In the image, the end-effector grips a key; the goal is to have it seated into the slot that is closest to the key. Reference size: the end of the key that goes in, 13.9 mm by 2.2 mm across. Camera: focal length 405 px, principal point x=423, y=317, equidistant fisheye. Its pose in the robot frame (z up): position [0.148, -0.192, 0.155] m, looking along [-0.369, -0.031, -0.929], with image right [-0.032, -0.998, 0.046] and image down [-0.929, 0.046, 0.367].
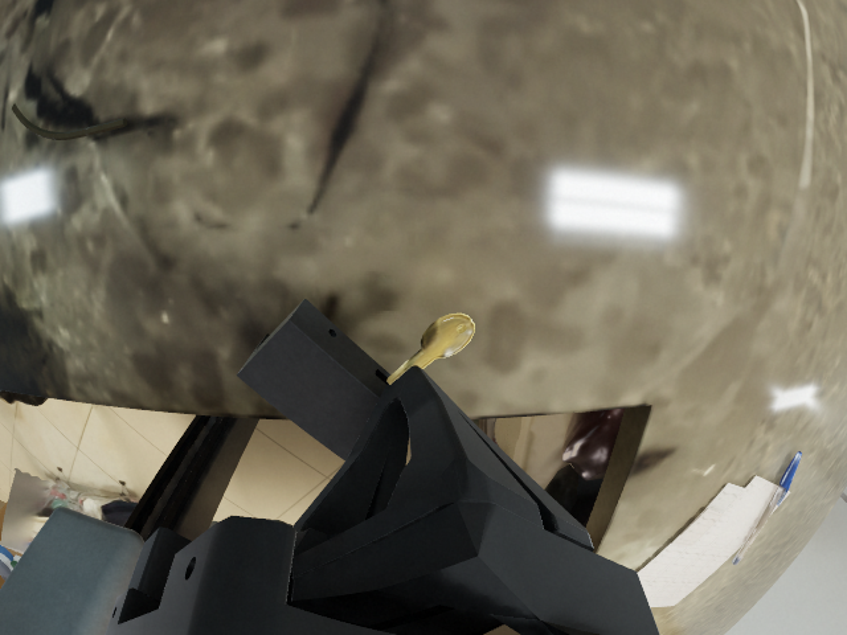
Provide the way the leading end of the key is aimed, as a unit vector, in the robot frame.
[-0.68, 0.73, -0.04]

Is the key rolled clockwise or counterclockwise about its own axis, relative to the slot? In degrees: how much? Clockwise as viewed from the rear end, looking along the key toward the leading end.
counterclockwise, 32°

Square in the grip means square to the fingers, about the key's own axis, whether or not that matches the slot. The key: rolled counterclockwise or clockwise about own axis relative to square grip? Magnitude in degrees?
counterclockwise, 26°

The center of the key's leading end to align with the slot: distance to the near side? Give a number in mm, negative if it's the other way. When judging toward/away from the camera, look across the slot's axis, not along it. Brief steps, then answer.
Leading end at x=392, y=384, slot at x=390, y=384
Gap along the axis ≈ 4.0 mm
Pushed straight in, it lands at x=384, y=390
Its miss has a component of 8.6 px to the near side
Scale that way ≈ 1.67 px/mm
Offset = 8.6 / 1.67 = 5.1 mm
=> -5.1

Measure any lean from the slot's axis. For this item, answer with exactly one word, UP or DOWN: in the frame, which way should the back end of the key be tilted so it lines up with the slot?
DOWN

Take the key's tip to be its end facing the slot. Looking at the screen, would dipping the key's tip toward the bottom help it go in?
No

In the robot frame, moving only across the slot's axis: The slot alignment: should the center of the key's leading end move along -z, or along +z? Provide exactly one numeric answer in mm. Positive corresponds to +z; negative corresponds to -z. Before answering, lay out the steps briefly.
Move toward the bottom of the picture ≈ -0.4 mm, along [-0.74, -0.53, 0.41]
Move to the far side ≈ 5.2 mm, along [-0.18, -0.44, -0.88]
z: -0.4 × 0.41 + 5.2 × -0.88 = -4.7 mm
=> -4.7

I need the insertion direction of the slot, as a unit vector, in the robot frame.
[-0.64, 0.73, -0.23]

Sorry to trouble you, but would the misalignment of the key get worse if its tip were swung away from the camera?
No

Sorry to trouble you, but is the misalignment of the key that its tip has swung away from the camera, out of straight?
No
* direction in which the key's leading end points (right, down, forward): [-0.71, 0.65, 0.27]
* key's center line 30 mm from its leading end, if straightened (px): x=460, y=337
